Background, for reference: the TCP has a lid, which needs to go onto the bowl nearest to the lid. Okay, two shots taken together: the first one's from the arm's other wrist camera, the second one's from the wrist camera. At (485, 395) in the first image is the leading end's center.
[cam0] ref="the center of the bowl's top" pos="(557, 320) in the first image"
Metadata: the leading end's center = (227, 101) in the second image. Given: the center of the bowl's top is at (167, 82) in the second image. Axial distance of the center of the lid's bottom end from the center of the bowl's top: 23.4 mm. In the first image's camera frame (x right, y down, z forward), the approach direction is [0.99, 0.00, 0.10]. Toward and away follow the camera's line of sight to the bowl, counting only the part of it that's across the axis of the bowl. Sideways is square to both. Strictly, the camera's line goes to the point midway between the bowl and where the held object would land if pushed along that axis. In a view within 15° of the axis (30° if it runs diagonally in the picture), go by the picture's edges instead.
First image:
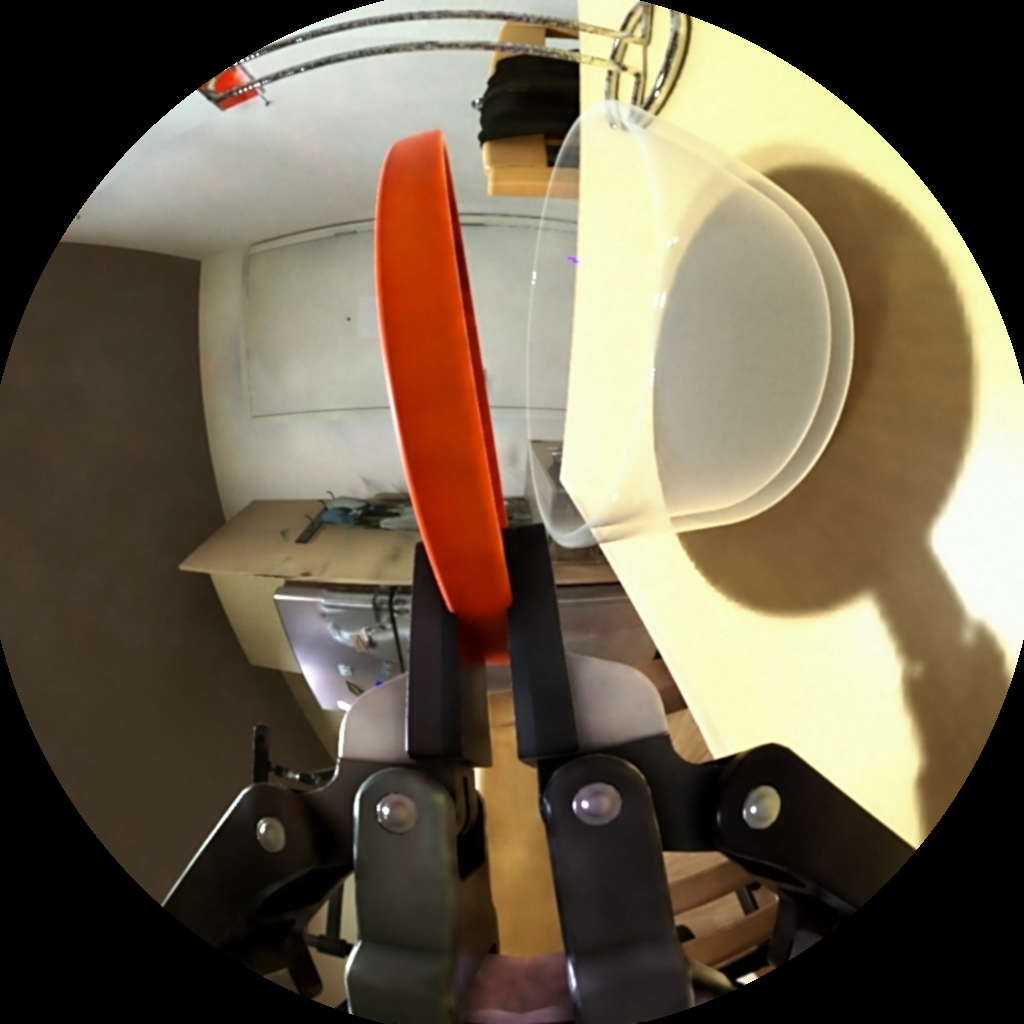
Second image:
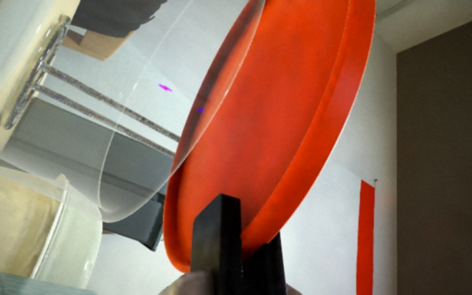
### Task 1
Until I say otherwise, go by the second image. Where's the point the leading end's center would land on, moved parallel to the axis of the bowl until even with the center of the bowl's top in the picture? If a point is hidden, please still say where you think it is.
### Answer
(188, 76)
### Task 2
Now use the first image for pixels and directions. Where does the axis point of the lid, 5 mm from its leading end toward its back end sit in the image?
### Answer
(470, 397)
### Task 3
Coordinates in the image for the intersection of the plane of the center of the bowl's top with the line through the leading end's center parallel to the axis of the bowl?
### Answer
(557, 398)
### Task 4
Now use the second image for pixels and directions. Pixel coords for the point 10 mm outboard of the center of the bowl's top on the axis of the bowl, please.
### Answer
(182, 91)
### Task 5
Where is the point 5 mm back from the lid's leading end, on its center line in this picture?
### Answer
(236, 105)
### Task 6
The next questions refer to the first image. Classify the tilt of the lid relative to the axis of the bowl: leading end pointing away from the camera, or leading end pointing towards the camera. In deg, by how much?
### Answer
Towards, 1 deg
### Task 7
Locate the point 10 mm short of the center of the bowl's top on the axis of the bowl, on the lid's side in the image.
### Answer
(528, 317)
